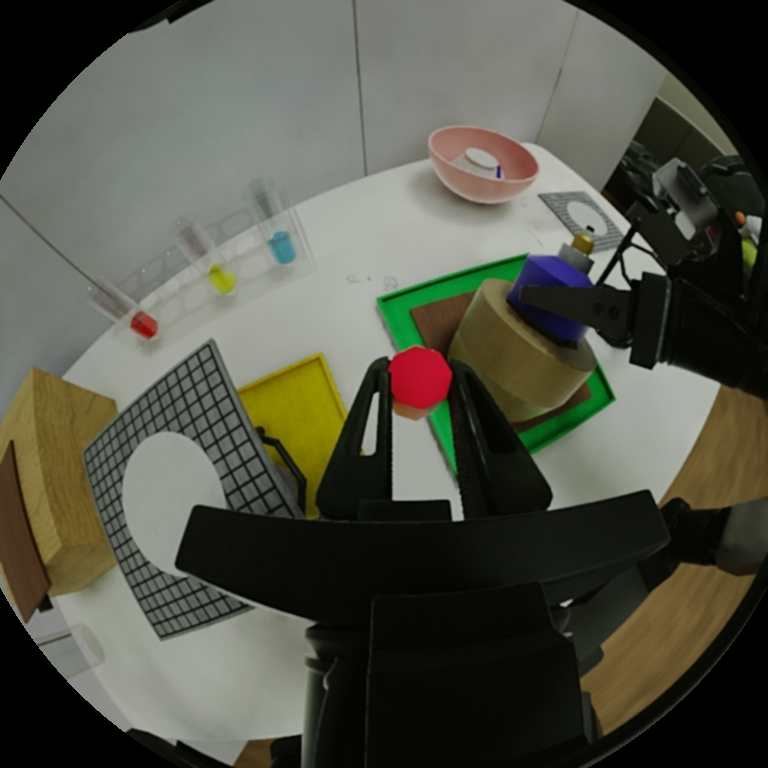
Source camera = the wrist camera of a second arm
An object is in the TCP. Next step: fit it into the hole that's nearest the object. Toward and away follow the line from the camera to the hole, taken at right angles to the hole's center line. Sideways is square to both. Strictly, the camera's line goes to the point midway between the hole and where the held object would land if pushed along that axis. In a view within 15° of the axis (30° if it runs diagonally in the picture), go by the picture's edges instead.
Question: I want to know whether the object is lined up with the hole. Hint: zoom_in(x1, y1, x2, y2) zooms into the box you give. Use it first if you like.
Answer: zoom_in(470, 160, 690, 380)
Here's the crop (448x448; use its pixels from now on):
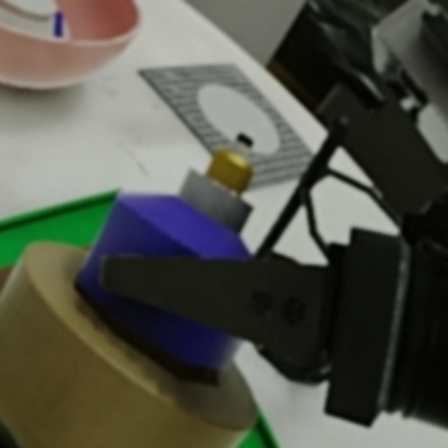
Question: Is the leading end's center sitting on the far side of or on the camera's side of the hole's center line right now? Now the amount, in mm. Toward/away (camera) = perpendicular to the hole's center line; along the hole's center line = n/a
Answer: Unclear from this view: probably between 7.0 mm to the camera's side and 4.0 mm to the far side. I'd look again from closer, or from another side.
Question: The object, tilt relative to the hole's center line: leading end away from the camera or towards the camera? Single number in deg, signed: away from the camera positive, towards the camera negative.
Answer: -2
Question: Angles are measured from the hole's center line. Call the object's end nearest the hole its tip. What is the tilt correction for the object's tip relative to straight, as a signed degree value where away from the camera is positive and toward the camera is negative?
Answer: +2°
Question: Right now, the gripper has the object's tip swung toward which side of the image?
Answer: Right
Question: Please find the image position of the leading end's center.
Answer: (153, 315)
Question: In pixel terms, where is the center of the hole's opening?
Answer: (149, 323)
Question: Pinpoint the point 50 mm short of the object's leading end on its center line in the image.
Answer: (215, 200)
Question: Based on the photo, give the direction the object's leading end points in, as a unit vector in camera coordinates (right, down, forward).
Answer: [-0.26, 0.72, 0.64]
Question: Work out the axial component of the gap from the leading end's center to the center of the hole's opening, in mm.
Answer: 3.7 mm
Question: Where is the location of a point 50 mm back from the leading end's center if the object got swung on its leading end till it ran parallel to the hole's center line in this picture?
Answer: (223, 205)
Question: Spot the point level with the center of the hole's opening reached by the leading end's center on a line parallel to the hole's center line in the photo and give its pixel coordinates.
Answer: (148, 322)
